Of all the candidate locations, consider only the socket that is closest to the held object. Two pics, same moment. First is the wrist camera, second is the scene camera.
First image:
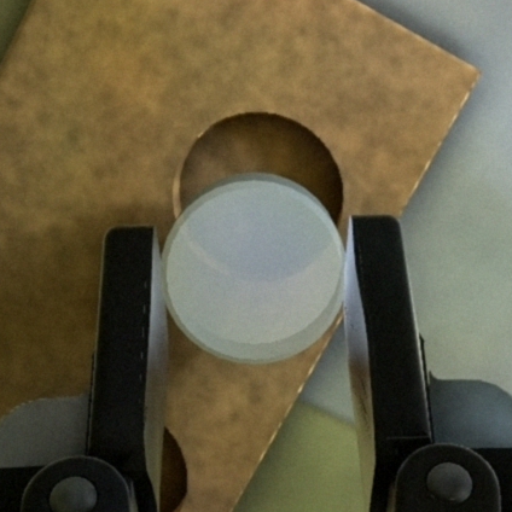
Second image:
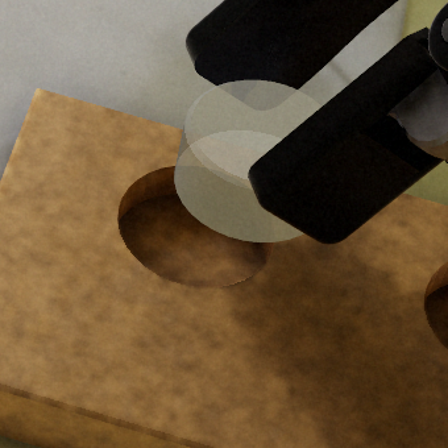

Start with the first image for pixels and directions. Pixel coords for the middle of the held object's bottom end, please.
(254, 259)
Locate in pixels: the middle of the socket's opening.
(258, 198)
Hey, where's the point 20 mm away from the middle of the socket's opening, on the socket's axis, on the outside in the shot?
(249, 215)
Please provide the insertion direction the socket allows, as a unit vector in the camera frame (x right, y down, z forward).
[0.00, -0.20, 0.98]
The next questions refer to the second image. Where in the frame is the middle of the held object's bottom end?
(252, 185)
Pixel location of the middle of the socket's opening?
(196, 225)
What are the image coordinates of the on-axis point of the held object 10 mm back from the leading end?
(262, 143)
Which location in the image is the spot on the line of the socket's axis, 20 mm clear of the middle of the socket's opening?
(217, 148)
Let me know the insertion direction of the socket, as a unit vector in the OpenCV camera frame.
[-0.12, 0.64, 0.76]
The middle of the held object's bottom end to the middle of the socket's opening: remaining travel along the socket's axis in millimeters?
9.5 mm
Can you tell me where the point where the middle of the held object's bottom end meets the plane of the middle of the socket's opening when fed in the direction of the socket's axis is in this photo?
(241, 220)
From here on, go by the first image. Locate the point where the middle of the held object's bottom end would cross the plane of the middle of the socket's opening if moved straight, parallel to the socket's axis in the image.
(258, 248)
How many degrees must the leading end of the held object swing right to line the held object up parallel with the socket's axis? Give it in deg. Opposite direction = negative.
4
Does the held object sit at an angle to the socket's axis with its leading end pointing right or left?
Left
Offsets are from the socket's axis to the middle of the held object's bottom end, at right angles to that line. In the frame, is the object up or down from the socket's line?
It's down from the line in the frame.
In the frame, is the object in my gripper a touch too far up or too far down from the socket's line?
down
